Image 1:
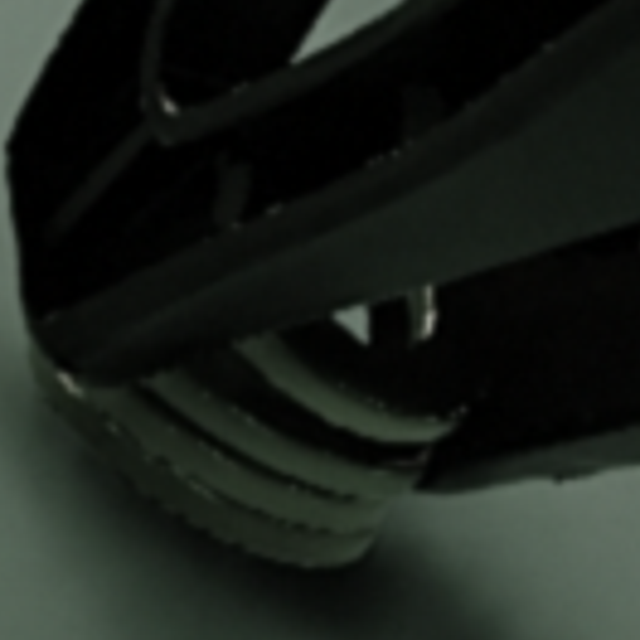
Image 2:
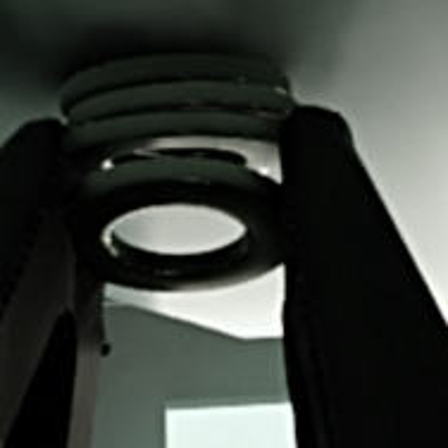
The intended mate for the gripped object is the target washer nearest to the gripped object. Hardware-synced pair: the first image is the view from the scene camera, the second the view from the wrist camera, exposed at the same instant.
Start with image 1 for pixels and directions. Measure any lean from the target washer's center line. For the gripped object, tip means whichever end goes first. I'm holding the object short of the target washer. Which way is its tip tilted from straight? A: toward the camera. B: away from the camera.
B
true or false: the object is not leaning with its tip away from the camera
false
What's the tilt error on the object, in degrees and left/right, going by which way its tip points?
12° left
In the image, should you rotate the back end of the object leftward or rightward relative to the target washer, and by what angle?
Leftward, 12°
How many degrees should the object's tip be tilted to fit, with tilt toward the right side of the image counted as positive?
12°
